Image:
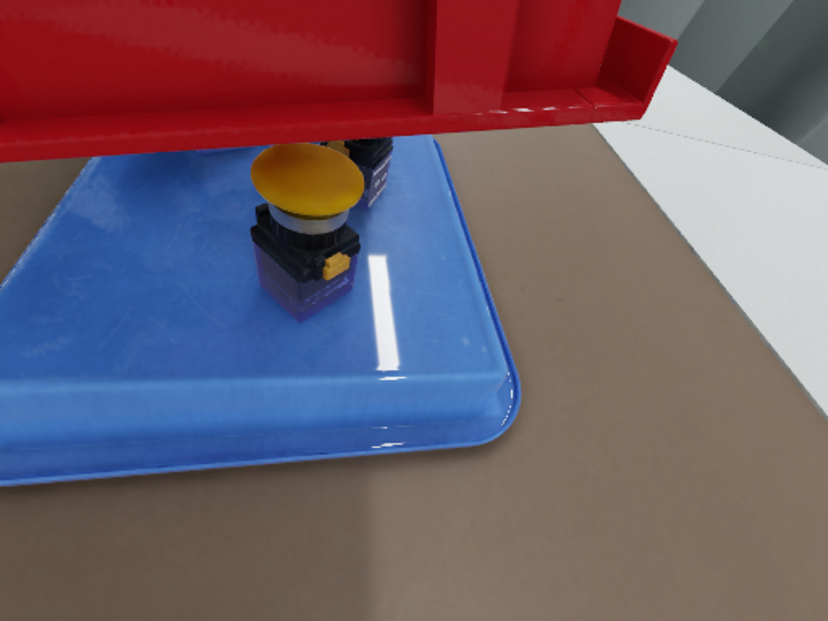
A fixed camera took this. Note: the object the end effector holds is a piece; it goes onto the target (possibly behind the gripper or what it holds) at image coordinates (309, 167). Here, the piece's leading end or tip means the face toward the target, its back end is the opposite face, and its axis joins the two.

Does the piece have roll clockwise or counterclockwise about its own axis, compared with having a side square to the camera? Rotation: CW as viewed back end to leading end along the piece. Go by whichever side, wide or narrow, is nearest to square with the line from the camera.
clockwise
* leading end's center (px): [298, 56]

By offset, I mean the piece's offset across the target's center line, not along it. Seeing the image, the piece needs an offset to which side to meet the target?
The right

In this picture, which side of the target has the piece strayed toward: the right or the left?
It has strayed toward the left.
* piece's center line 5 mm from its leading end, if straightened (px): [297, 35]
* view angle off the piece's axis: 77°

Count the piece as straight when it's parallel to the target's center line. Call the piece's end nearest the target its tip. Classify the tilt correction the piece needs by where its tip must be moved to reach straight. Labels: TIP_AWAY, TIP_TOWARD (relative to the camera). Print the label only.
TIP_AWAY
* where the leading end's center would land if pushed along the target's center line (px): [300, 165]
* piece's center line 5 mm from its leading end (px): [293, 34]
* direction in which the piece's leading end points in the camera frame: [0.00, 0.64, 0.77]

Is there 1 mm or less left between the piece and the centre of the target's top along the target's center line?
no
